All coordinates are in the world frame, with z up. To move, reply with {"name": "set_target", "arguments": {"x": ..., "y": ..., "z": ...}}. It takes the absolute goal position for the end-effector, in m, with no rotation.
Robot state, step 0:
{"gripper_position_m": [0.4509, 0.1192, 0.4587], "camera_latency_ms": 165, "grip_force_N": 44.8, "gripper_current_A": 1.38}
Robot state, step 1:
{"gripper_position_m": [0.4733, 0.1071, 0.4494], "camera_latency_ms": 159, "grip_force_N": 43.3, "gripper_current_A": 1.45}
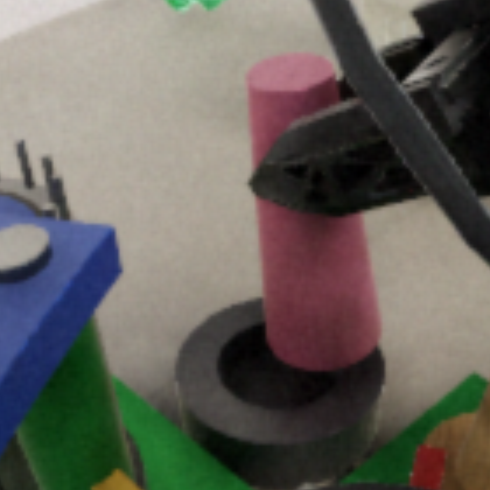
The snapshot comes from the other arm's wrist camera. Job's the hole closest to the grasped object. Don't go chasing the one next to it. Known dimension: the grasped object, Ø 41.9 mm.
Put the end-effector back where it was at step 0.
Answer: {"name": "set_target", "arguments": {"x": 0.4509, "y": 0.1192, "z": 0.4587}}
